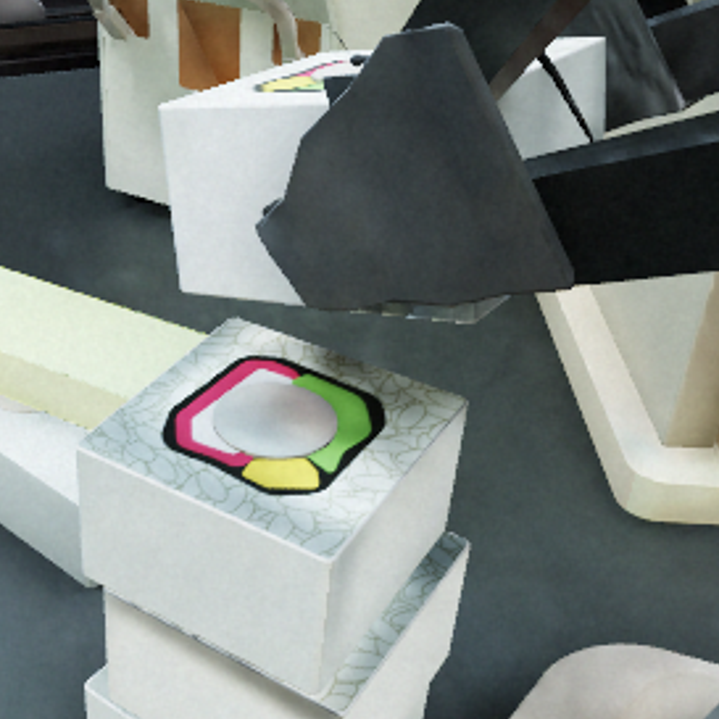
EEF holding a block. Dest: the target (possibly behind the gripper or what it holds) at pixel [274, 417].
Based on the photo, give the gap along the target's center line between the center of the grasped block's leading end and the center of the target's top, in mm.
19.0 mm
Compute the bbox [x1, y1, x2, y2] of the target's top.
[69, 310, 473, 560]
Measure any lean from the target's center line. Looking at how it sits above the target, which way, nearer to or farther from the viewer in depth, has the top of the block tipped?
Away from the viewer
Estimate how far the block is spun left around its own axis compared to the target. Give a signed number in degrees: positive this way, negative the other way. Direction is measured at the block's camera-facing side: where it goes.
2
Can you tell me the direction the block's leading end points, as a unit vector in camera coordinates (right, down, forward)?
[0.15, 0.92, 0.35]
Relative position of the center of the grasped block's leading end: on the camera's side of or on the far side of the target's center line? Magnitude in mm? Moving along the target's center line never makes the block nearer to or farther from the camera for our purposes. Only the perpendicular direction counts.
Far side, 7.8 mm
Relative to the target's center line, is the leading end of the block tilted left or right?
Right
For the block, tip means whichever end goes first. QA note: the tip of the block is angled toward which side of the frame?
Right
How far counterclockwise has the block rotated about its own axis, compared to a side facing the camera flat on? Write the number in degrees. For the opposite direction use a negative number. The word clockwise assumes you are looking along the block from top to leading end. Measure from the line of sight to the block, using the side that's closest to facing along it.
-29
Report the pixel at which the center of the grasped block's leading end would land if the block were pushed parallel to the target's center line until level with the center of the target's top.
[375, 392]
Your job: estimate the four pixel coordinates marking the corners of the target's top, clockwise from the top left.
[69, 441], [231, 310], [473, 394], [332, 560]
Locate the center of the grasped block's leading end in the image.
[391, 265]
